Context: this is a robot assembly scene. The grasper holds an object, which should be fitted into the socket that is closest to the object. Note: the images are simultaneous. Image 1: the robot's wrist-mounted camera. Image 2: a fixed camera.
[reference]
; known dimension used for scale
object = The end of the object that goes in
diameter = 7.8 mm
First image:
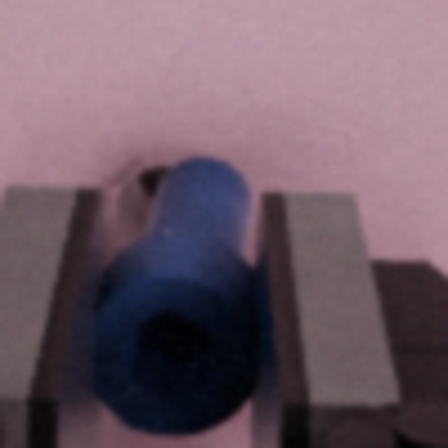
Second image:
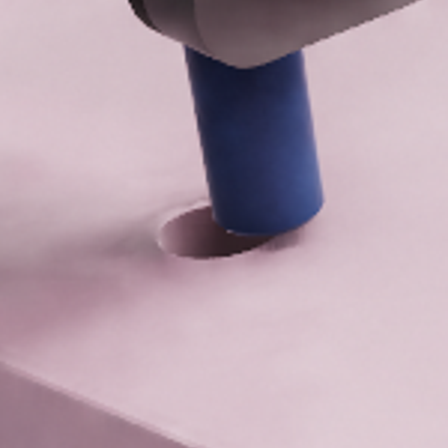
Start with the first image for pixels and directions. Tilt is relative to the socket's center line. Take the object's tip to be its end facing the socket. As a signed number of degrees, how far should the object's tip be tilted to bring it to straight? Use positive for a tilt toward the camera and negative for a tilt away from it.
-2°
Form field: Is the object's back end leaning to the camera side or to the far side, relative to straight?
The back end leans 2° to the far side.
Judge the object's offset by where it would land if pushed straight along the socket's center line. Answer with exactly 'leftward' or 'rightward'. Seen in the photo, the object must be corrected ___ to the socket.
leftward
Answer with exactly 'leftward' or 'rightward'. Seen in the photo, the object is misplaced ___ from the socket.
rightward
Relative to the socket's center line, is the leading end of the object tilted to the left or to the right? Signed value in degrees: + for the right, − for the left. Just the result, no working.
-1
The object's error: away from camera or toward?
Toward the camera.
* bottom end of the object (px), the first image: [204, 199]
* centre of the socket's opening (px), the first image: [166, 217]
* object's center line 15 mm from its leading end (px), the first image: [186, 283]
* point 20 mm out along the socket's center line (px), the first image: [137, 322]
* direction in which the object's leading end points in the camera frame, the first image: [0.07, -0.27, 0.96]
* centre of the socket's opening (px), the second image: [218, 228]
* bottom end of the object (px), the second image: [269, 212]
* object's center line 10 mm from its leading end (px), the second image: [248, 79]
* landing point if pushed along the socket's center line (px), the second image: [271, 228]
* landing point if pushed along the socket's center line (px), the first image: [205, 194]
